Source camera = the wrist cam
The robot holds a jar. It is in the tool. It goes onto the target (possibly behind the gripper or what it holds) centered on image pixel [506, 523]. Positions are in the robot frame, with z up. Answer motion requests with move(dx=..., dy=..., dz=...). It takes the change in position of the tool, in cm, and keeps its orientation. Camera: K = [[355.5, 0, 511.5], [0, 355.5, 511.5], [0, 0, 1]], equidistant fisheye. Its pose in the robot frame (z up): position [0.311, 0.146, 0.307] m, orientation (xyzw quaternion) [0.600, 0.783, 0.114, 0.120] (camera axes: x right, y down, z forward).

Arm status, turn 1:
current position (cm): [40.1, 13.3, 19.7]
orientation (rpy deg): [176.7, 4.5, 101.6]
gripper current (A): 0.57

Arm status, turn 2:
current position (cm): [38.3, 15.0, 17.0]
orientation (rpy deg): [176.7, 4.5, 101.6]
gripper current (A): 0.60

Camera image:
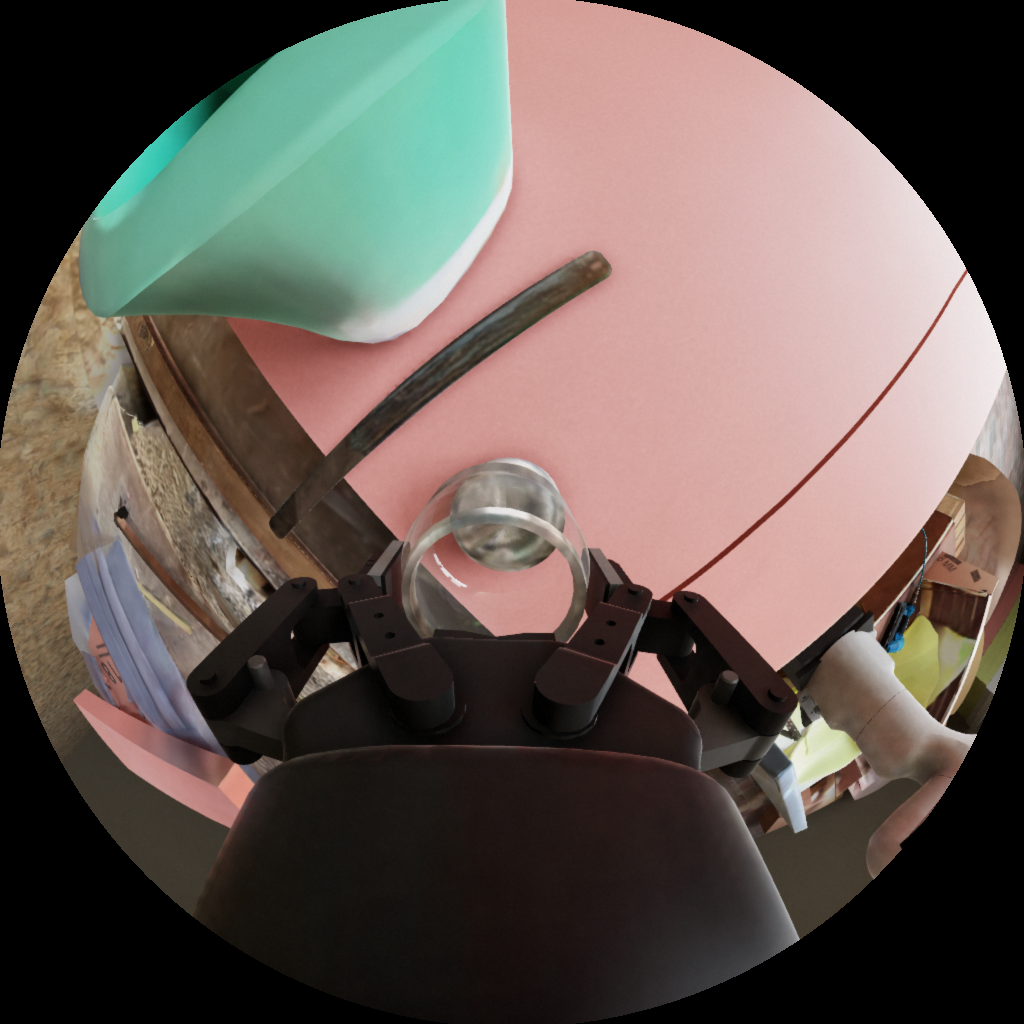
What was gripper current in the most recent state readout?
0.60 A

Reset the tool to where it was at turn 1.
move(dx=1.8, dy=-1.7, dz=2.7)

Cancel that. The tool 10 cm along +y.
move(dx=0.0, dy=10.0, dz=0.0)

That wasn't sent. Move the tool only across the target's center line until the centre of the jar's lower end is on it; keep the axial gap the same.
move(dx=0.4, dy=0.3, dz=0.0)
